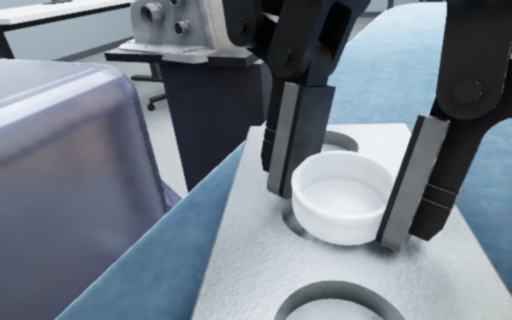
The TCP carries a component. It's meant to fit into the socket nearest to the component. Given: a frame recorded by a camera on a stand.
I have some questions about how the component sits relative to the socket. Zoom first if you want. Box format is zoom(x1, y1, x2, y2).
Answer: zoom(240, 60, 500, 320)
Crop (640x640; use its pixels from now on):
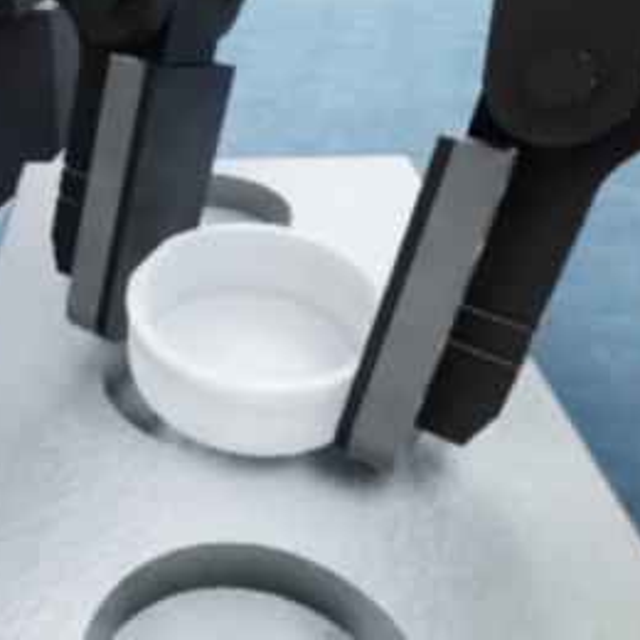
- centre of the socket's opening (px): (217, 369)
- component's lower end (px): (248, 371)
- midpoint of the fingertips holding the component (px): (253, 329)
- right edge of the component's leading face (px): (369, 384)
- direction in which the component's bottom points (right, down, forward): [0.07, 0.80, 0.59]
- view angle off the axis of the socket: 50°
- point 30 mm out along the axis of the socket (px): (226, 179)
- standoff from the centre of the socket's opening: 3.3 mm
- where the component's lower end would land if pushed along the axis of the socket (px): (246, 389)

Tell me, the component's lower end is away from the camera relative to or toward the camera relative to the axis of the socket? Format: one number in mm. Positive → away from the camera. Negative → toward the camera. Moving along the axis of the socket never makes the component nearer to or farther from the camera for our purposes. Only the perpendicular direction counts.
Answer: -3.8

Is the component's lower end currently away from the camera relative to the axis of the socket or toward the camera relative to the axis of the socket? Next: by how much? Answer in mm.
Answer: toward, 3.8 mm

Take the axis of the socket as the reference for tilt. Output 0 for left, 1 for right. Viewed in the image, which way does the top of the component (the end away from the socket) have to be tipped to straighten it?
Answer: 0

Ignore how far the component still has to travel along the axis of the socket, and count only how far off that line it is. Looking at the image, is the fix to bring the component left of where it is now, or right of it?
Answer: The fix is to bring it left.

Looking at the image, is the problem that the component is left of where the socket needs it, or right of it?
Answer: It's right of it.

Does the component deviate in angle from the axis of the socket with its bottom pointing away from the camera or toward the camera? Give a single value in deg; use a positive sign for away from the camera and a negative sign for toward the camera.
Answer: 5

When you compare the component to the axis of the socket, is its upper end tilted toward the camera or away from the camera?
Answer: toward
